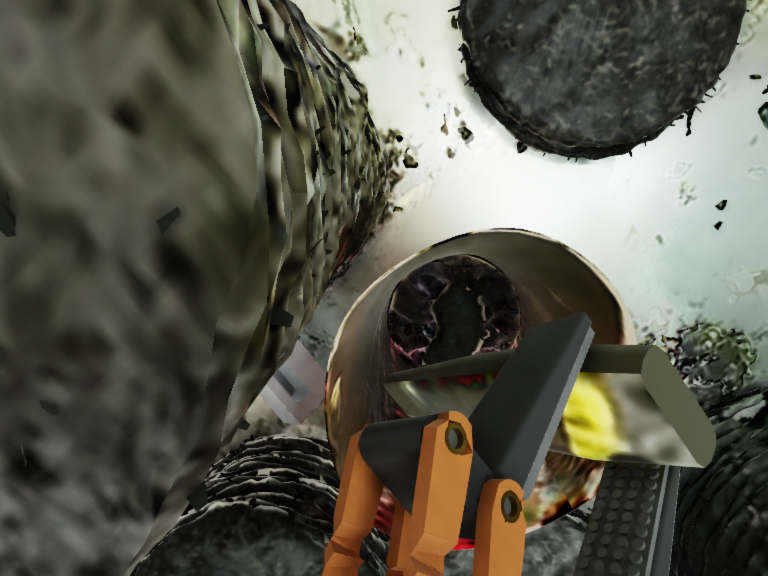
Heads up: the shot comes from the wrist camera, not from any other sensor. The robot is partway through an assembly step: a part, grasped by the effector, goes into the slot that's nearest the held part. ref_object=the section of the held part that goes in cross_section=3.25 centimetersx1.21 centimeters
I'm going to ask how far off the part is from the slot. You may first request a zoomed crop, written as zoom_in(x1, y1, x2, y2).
zoom_in(260, 246, 590, 576)
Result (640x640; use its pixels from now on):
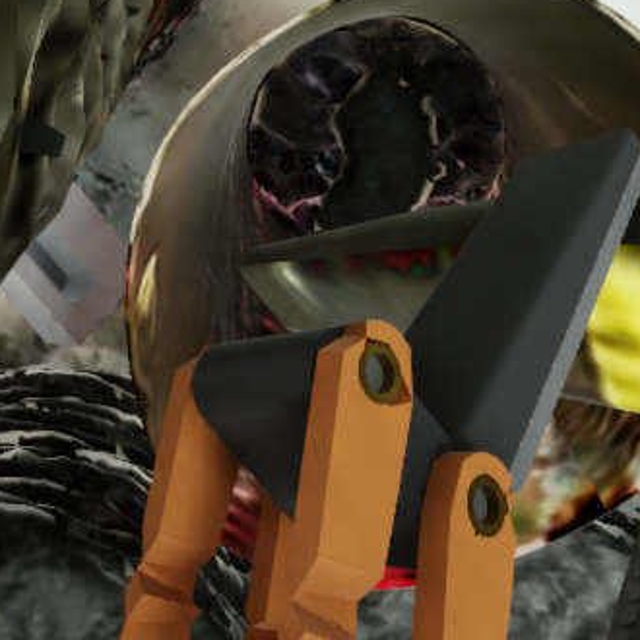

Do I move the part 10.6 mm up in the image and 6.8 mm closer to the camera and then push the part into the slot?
No. Tilt the part's rear end 6° farther from the camera, pivoting on its leading end. Then make that move, and push it straight in.
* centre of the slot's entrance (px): (58, 262)
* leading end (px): (274, 288)
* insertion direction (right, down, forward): [-0.57, 0.18, 0.80]
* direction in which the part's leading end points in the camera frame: [-0.49, 0.17, 0.85]
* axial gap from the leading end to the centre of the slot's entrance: 134.7 mm
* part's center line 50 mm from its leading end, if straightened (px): (398, 288)
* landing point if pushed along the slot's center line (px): (74, 288)
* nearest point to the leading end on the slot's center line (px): (254, 251)
